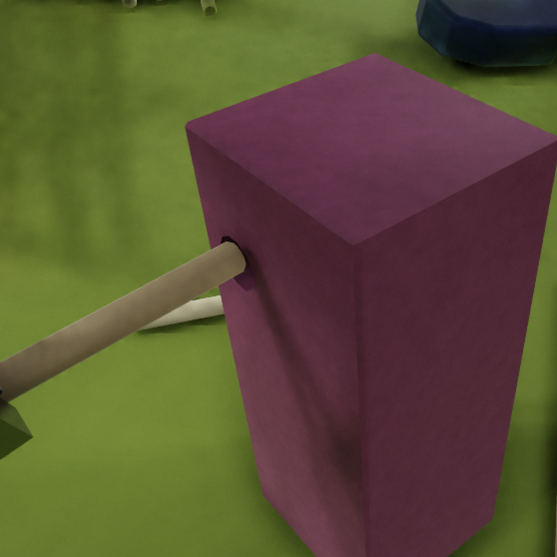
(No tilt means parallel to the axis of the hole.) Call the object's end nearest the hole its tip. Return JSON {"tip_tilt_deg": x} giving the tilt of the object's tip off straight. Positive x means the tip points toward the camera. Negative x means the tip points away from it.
{"tip_tilt_deg": 4}
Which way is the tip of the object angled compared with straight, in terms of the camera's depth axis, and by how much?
Toward the camera, 4°
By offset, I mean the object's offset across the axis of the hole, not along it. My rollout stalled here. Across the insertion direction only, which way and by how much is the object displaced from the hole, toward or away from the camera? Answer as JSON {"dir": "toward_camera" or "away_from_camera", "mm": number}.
{"dir": "toward_camera", "mm": 5.0}
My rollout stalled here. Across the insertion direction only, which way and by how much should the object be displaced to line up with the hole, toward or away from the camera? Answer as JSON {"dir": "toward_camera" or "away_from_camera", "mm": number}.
{"dir": "away_from_camera", "mm": 5.0}
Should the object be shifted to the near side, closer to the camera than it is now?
No
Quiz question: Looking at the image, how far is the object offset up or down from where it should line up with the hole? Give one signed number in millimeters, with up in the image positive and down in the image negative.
+1.0 mm
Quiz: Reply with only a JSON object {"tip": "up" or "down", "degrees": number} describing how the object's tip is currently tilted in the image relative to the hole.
{"tip": "up", "degrees": 3}
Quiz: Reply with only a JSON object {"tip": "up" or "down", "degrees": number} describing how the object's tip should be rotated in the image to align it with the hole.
{"tip": "down", "degrees": 3}
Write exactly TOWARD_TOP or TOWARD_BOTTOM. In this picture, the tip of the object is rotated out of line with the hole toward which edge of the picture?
TOWARD_TOP
